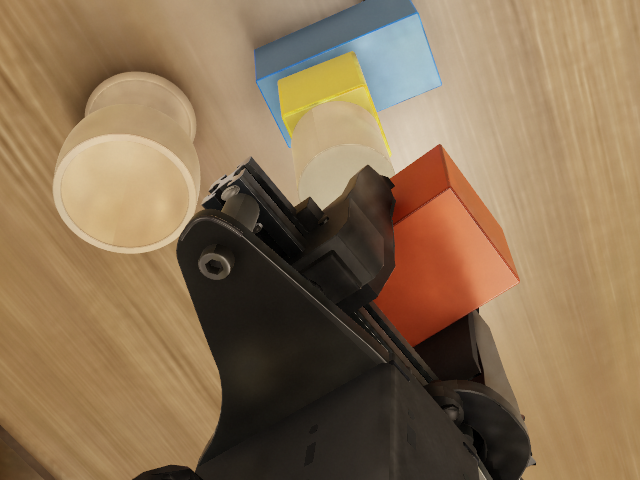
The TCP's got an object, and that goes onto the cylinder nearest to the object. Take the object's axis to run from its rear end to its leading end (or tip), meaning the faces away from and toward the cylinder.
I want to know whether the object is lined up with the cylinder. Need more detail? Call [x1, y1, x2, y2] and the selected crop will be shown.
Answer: [280, 80, 600, 400]
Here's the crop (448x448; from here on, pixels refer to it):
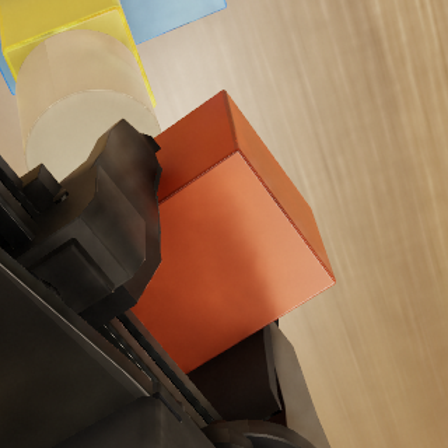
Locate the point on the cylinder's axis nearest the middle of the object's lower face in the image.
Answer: (113, 231)
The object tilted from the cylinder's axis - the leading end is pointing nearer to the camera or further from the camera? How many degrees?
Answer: Further, 12°
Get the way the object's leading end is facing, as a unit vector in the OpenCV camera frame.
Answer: [0.06, -0.42, 0.90]
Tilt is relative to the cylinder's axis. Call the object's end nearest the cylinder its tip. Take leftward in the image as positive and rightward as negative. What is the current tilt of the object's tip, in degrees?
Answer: -6°
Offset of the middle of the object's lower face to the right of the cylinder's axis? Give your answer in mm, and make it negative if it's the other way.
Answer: 4.1
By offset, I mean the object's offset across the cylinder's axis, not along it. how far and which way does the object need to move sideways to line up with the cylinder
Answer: 4.1 mm left
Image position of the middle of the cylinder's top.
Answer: (94, 152)
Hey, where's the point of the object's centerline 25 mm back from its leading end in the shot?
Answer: (137, 301)
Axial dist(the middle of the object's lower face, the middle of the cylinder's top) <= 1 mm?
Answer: No
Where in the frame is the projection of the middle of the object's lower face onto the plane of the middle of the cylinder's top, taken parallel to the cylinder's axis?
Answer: (115, 157)
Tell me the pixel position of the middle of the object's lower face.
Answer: (137, 237)
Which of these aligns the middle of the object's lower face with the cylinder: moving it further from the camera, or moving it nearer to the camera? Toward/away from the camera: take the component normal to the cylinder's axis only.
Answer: Nearer
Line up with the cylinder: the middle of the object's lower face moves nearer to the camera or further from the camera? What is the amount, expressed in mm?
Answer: Nearer, 2.8 mm
